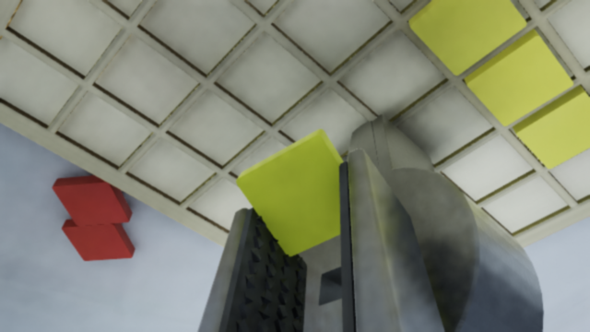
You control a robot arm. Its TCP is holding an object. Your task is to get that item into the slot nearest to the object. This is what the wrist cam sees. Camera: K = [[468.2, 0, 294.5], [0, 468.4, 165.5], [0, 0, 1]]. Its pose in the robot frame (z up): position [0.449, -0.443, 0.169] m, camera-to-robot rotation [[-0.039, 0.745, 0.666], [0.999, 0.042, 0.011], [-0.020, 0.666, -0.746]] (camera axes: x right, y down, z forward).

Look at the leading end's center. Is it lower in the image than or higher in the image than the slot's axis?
Higher
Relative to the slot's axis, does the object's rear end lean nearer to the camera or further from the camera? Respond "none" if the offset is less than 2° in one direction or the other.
Further
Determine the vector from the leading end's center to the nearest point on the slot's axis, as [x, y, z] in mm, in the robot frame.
[4.1, -3.6, 1.1]
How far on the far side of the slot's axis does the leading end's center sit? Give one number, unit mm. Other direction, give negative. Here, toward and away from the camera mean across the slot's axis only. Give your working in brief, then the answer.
Leading end at (330, 234), slot at (359, 275)
Gap along the axis ≈ 17.2 mm
Pushed straight in, it lands at (374, 263)
Its miss has a component of 6.4 px nearer to the camera
Scale that way ≈ 2.46 px/mm
Offset = 6.4 / 2.46 = 2.6 mm
Answer: -2.6
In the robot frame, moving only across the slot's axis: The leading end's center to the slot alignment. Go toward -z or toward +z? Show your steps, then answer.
Move toward the bottom of the picture ≈ 4.9 mm, along [0.57, -0.51, 0.64]
Move further from the camera ≈ 2.6 mm, along [0.48, -0.43, -0.77]
z: 4.9 × 0.64 + 2.6 × -0.77 = 1.1 mm
Answer: +z
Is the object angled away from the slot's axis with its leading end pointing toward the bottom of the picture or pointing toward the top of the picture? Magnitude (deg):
Down, 21°
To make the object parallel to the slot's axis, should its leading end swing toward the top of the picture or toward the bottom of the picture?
Up
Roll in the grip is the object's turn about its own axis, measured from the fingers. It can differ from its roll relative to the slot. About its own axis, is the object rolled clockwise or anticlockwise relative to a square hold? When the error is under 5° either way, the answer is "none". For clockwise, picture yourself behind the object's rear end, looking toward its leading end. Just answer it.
none
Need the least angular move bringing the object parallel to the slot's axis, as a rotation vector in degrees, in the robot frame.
[-16, 14, 10]
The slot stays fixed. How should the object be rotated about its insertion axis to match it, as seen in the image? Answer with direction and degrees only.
clockwise 14 degrees
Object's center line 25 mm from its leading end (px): (277, 154)
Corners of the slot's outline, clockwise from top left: (321, 274), (404, 241), (405, 277), (318, 306)
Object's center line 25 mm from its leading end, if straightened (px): (256, 184)
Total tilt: 23°
